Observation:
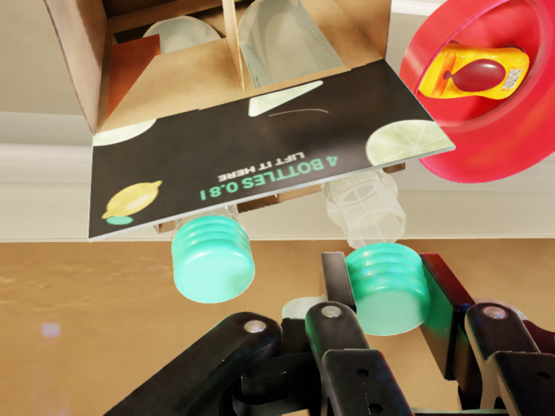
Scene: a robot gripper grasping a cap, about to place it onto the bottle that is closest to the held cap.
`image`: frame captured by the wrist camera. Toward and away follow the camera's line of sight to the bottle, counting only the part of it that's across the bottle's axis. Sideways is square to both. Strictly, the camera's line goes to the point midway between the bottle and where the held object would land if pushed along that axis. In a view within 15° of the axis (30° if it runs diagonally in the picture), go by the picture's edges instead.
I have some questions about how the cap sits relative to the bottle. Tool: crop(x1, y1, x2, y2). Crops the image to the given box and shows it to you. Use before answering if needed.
crop(280, 140, 470, 330)
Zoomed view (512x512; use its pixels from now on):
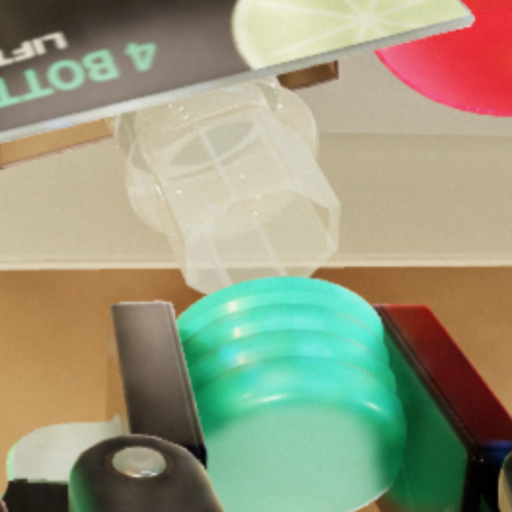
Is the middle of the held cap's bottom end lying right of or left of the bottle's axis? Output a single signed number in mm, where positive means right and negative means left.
-4.4
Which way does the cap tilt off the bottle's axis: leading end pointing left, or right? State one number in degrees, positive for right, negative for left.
12
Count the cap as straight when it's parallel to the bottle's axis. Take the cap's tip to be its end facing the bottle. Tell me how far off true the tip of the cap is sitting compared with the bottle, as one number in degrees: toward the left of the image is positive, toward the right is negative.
-12°
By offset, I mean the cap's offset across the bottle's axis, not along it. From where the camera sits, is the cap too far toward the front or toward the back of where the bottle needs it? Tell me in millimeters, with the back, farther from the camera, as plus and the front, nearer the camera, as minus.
+2.8 mm
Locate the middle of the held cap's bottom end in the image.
[270, 346]
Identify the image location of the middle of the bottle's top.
[262, 245]
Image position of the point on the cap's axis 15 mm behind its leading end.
[289, 454]
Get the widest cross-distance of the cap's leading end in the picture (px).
227 px
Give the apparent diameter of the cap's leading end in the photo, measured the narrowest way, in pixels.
141 px
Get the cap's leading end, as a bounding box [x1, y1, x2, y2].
[159, 271, 385, 413]
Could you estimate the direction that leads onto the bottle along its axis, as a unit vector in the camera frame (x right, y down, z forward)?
[-0.20, -0.64, 0.74]
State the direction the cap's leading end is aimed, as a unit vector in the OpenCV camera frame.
[0.01, -0.70, 0.72]
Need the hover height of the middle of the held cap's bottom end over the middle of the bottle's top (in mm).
12.2 mm
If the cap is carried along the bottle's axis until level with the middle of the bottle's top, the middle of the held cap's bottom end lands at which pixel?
[236, 274]
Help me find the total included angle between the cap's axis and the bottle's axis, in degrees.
12 degrees
